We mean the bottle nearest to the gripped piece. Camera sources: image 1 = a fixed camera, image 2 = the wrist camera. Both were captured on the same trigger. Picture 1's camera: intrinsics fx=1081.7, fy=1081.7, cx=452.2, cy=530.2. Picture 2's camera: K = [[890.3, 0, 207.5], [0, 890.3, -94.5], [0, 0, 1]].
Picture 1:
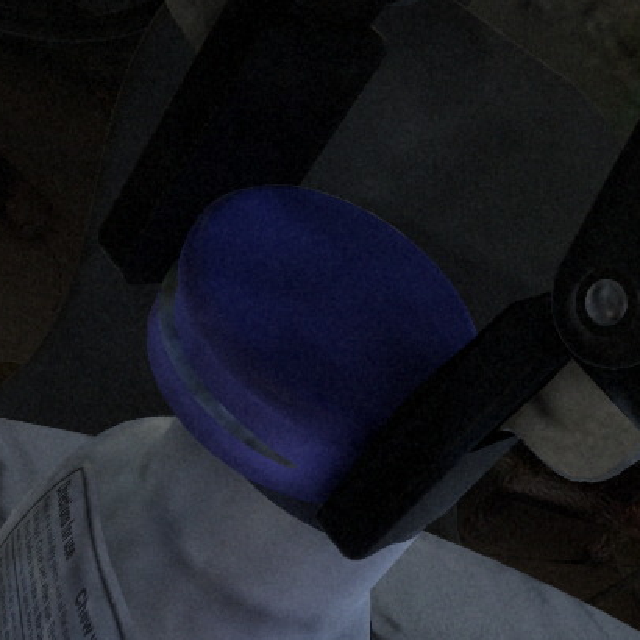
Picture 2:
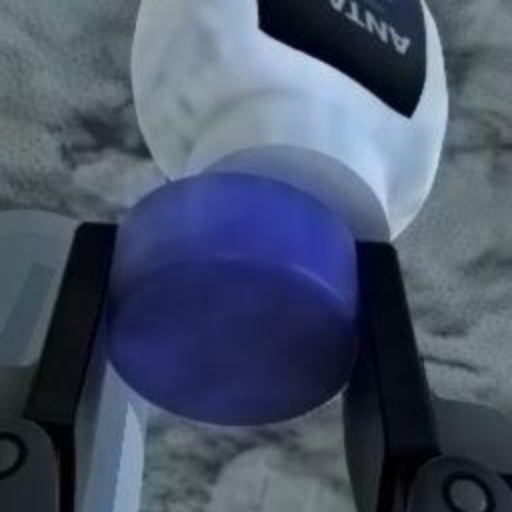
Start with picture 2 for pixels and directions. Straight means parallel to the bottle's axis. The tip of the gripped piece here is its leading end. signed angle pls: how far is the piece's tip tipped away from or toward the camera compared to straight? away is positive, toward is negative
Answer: -10°

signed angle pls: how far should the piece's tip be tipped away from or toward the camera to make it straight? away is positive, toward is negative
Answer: +10°

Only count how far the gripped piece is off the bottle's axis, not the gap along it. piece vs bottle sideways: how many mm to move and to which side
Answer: 7.2 mm, right

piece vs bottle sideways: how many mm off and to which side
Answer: 7.2 mm, left

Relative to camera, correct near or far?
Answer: Near

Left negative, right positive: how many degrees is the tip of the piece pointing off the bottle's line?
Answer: -3°

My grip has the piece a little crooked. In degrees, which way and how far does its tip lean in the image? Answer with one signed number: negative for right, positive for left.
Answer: 3°

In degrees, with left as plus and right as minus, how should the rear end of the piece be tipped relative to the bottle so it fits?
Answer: +3°
